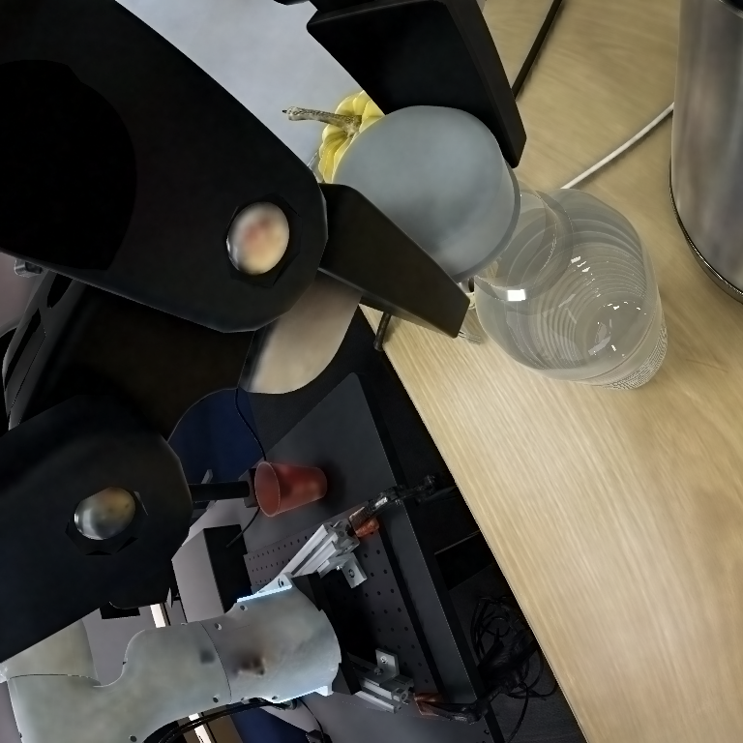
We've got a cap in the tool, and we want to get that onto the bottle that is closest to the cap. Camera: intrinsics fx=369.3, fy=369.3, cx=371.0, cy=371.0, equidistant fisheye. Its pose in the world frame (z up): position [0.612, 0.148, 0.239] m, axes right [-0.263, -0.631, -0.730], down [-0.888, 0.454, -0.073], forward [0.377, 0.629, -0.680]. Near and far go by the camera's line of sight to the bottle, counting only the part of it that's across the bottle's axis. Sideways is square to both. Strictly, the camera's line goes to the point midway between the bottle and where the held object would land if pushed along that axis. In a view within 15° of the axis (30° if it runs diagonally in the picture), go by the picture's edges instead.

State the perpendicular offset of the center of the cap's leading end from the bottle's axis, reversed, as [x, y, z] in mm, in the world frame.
[7.2, -1.5, 0.0]
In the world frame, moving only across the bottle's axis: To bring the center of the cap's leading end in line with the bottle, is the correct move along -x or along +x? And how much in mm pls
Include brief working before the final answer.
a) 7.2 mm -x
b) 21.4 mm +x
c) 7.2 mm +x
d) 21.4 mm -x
Move down in the image ≈ -3.7 mm, along [-0.32, 0.95, 0.00]
Move farther from the camera ≈ 6.3 mm, along [0.95, 0.32, 0.00]
x: -3.7 × -0.32 + 6.3 × 0.95 = 7.2 mm
=> c
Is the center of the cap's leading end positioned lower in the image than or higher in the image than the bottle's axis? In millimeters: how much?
Lower, 3.7 mm
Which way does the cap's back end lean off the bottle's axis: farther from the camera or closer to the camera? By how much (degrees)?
Closer, 14°
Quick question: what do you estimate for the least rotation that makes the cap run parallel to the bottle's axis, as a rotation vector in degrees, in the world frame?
[-17, 9, 0]
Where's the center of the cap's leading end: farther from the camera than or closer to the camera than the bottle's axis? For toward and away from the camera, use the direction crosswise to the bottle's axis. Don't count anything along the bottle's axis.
Closer
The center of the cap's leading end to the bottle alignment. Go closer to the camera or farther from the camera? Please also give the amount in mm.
Farther, 6.3 mm
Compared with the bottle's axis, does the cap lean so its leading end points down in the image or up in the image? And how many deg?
Down, 13°
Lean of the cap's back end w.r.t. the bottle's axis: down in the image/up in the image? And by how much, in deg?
Up, 13°
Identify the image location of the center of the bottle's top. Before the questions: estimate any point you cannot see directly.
[509, 237]
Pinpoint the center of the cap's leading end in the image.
[434, 206]
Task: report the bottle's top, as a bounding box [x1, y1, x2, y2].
[466, 191, 557, 287]
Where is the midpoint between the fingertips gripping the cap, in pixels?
[441, 218]
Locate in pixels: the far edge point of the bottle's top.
[476, 214]
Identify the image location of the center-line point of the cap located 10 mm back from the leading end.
[412, 177]
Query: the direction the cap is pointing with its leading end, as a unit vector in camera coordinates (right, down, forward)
[0.47, 0.06, 0.88]
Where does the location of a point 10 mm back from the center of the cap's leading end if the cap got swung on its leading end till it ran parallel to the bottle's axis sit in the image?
[393, 182]
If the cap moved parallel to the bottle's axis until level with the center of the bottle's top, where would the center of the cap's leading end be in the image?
[517, 263]
